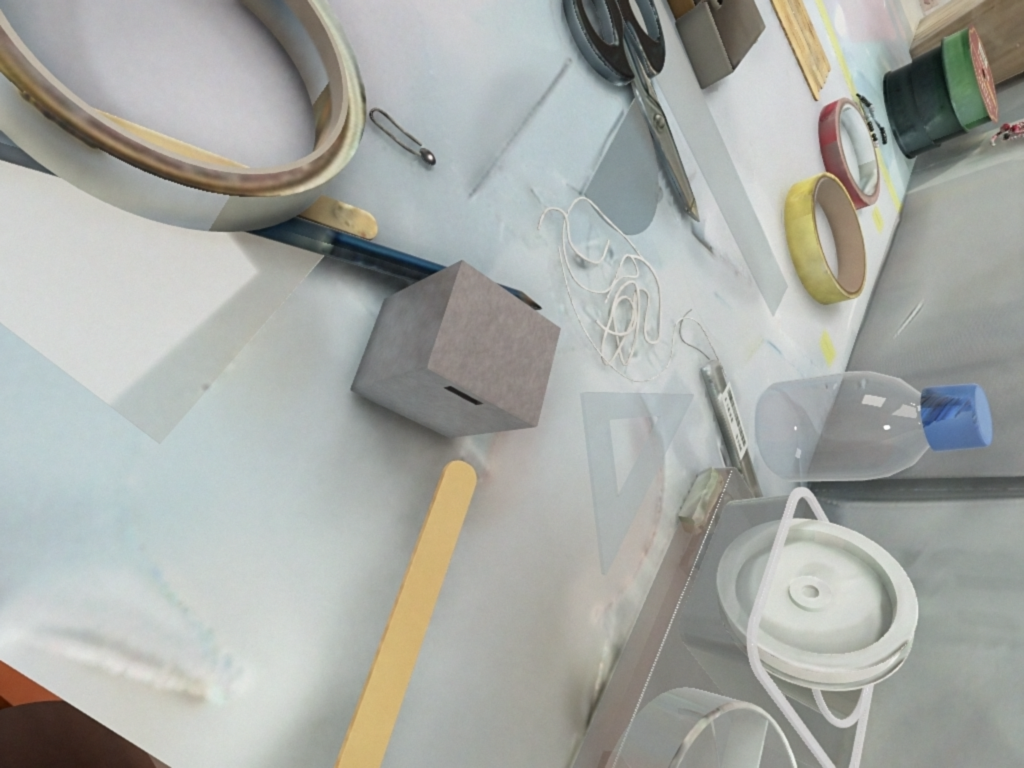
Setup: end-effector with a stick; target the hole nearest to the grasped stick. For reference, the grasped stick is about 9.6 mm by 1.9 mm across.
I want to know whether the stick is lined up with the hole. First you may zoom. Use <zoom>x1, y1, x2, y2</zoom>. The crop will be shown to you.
<zoom>300, 350, 590, 640</zoom>
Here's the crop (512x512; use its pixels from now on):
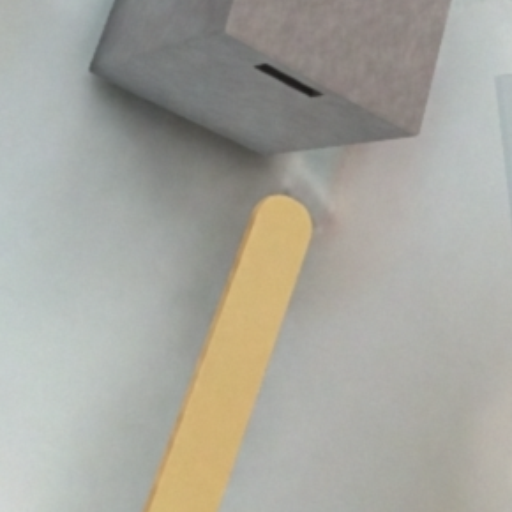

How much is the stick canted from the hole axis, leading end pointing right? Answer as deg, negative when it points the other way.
+4

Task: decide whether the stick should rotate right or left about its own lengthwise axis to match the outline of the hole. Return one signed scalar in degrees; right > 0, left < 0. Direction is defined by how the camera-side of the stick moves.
+3

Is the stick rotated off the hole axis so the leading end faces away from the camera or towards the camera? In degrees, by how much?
Away, 1°

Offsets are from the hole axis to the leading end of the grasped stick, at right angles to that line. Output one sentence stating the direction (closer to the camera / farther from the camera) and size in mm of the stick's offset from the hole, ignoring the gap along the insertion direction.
The stick is 6.7 mm farther from the camera.

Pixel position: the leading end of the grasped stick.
(290, 199)

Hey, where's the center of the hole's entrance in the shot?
(289, 80)

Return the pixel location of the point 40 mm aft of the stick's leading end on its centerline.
(190, 484)

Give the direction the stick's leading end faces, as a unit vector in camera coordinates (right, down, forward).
[0.29, -0.87, 0.40]

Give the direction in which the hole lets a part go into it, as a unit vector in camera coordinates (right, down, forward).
[0.24, -0.90, 0.37]

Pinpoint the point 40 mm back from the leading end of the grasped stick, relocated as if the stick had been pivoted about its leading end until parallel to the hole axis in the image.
(208, 489)

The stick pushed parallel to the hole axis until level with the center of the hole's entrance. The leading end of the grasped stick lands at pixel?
(317, 104)

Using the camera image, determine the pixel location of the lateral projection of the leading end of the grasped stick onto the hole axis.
(259, 179)
